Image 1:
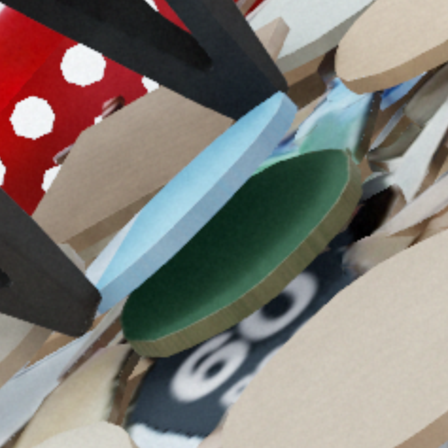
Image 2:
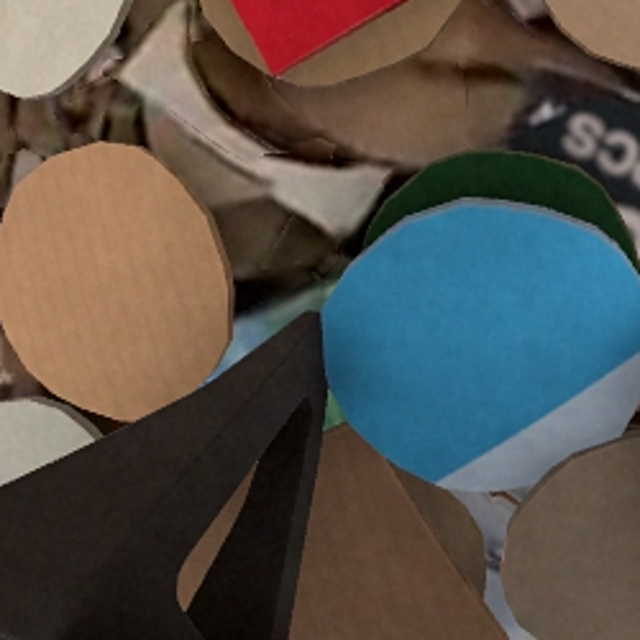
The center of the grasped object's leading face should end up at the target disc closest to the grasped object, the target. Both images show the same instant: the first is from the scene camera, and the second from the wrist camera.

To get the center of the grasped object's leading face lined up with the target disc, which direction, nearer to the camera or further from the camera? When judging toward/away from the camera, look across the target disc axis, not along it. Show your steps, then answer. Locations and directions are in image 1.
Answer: Leading end at (186, 215), target disc at (230, 244)
Gap along the axis ≈ 6.6 mm
Pushed straight on, it lands at (208, 242)
Its miss has a component of 15.4 px further from the camera
Scale that way ≈ 1.7 px/mm
Offset = 15.4 / 1.7 = 9.1 mm
Final answer: Nearer
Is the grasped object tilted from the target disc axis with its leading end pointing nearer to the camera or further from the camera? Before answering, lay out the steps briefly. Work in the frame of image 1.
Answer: Leading end at (186, 215)
10 mm back along its center line: (148, 175)
If it were straight, that would be at (153, 173)
The difference has a component of 2.5 px further from the camera
At about 1.48 px/mm, that's 2.5 / 1.48 = 1.7 mm
Its tail end leans asin(1.7 / 10) = 10° that way, so its leading end points nearer to the camera
Final answer: Nearer
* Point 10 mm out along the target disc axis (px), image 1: (196, 202)
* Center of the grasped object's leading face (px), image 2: (487, 352)
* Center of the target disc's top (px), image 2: (500, 293)
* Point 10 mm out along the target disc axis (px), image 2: (502, 303)
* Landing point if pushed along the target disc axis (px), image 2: (487, 342)
